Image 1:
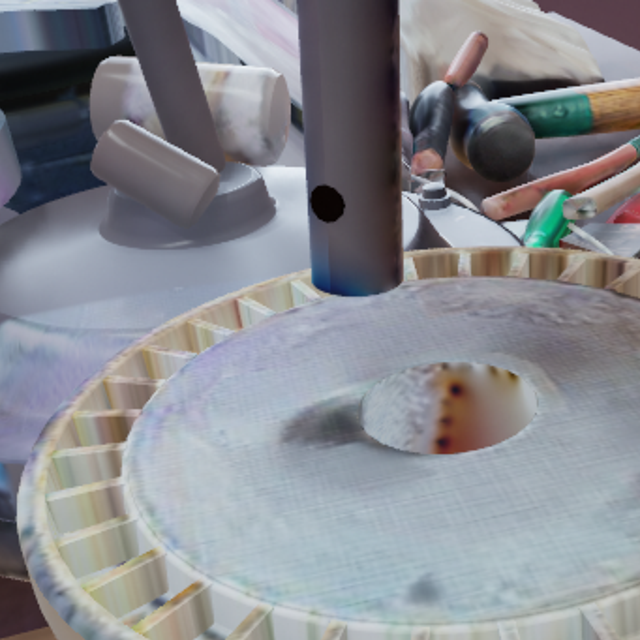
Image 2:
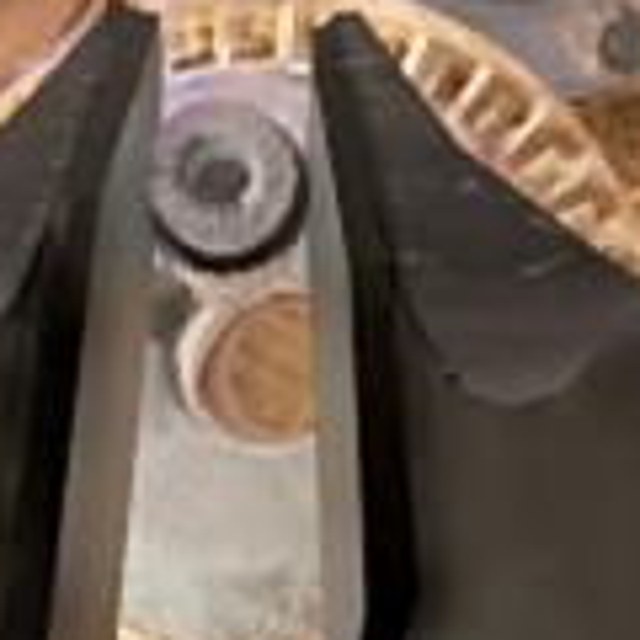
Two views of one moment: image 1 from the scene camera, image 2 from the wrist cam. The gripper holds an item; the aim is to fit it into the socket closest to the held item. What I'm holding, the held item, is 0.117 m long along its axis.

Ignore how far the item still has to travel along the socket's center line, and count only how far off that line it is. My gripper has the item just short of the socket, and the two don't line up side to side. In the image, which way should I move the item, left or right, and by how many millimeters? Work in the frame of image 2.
Right, 3.1 mm
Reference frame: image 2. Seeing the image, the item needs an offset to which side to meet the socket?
The right
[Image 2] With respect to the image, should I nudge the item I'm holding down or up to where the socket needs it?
down
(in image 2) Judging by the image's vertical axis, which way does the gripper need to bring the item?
Down
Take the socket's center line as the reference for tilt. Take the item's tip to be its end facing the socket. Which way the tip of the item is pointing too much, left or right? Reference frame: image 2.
It points too much to the left.
